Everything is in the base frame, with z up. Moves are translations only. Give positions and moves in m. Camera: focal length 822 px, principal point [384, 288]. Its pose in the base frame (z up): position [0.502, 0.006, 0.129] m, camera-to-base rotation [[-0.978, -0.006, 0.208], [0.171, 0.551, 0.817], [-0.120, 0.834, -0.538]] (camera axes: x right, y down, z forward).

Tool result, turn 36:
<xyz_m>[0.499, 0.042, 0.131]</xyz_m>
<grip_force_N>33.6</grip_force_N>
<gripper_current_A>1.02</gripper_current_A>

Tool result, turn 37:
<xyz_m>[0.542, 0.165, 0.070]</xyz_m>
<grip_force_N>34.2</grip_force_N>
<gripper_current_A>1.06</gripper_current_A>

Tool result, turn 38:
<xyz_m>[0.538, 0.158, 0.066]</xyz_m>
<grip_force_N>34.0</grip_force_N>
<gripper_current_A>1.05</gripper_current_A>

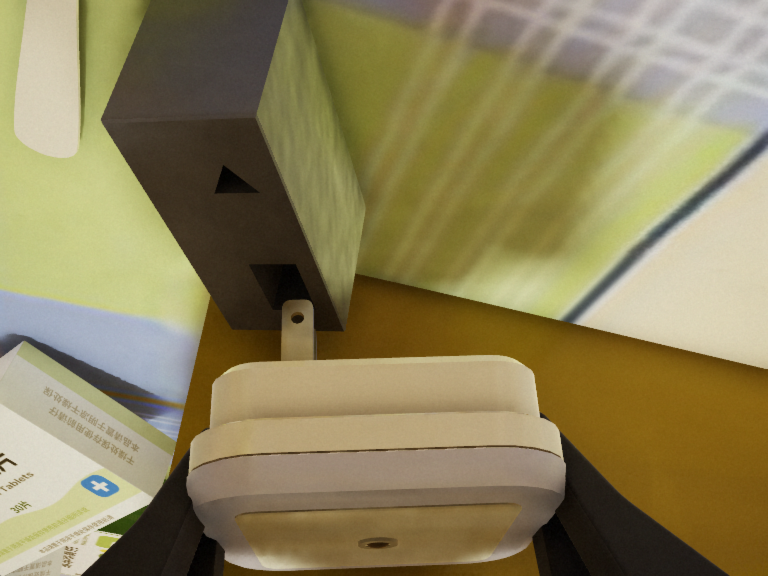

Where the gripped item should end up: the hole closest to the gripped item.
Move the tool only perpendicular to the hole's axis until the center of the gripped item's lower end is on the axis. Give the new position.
[0.541, 0.154, 0.066]
